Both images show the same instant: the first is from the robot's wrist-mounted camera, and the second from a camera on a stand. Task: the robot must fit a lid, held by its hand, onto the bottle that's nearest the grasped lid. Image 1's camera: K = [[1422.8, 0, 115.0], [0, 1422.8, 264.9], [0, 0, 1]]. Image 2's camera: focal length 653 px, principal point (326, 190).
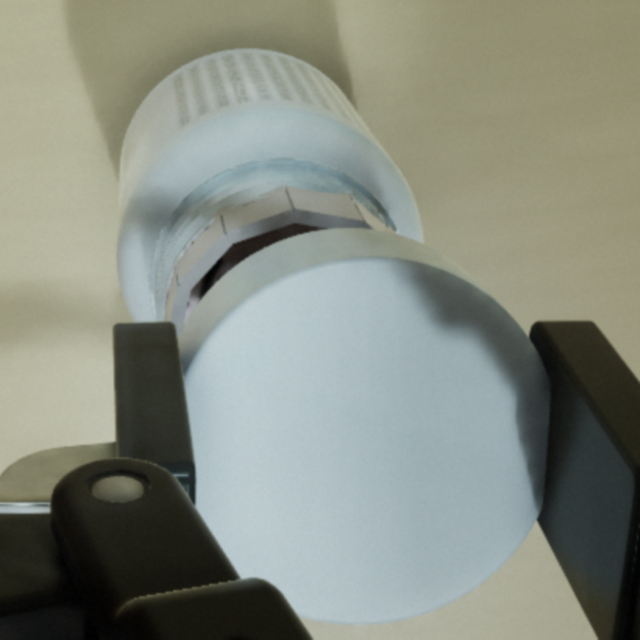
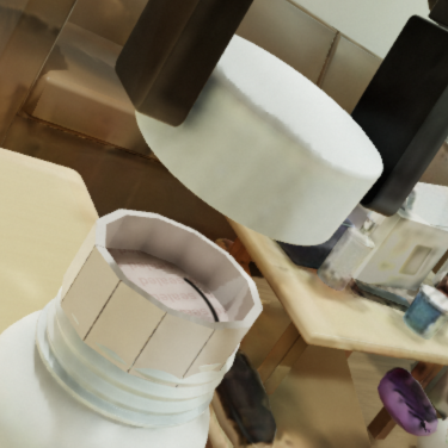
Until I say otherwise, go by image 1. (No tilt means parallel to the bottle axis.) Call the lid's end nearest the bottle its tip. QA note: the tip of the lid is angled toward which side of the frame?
Left

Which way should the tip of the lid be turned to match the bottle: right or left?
Right

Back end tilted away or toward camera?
toward

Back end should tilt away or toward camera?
away
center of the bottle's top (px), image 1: (301, 338)
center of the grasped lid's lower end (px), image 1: (342, 402)
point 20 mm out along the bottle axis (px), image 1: (319, 395)
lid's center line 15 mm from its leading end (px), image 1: (361, 442)
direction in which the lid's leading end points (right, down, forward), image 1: [0.01, -0.21, 0.98]
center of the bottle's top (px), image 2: (182, 265)
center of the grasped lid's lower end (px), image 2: (240, 165)
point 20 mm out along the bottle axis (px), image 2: (232, 187)
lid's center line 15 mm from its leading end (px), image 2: (284, 104)
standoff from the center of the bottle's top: 25 mm
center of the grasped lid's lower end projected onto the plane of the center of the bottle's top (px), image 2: (175, 267)
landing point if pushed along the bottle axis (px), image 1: (316, 329)

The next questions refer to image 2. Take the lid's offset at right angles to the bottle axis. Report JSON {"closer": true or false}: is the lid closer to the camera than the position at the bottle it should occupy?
{"closer": true}

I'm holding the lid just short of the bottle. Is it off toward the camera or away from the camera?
It's off toward the camera.
